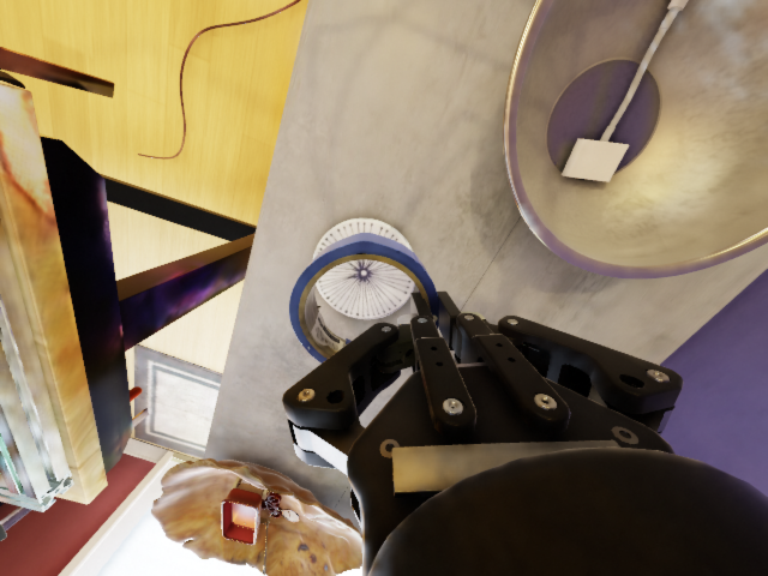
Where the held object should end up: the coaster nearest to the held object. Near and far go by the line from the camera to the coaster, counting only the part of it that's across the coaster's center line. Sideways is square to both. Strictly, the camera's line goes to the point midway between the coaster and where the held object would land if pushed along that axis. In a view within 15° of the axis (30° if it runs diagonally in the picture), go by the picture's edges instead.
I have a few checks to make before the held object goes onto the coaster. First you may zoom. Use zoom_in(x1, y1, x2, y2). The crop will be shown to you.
zoom_in(220, 160, 490, 430)
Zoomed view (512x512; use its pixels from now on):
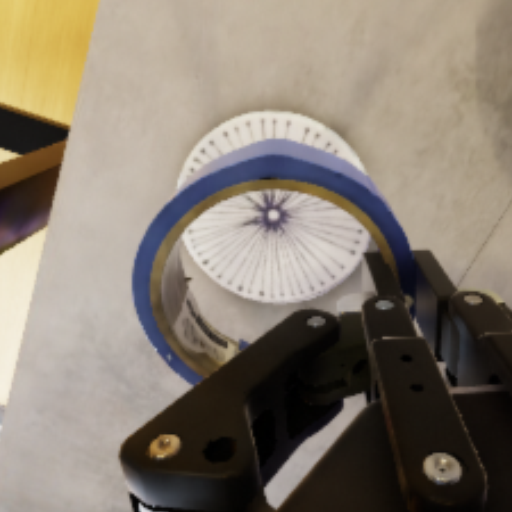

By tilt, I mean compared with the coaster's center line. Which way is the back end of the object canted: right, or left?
It's canted right.

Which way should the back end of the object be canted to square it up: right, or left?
It should be canted left.

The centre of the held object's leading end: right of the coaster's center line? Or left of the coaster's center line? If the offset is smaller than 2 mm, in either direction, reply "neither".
right

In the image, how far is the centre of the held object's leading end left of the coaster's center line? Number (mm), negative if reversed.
-10.2

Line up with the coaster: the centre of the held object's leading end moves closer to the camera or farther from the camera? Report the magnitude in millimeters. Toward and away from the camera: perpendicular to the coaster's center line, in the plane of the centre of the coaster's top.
8.6 mm farther

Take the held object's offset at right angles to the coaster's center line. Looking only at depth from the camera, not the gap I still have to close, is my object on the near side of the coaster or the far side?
It's on the near side.

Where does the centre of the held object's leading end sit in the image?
[279, 264]

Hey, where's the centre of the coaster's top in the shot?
[273, 216]

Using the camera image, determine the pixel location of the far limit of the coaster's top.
[242, 297]

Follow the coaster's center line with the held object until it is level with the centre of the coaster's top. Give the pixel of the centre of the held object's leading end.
[297, 208]

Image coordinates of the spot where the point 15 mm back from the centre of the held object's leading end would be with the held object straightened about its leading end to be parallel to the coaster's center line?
[274, 282]
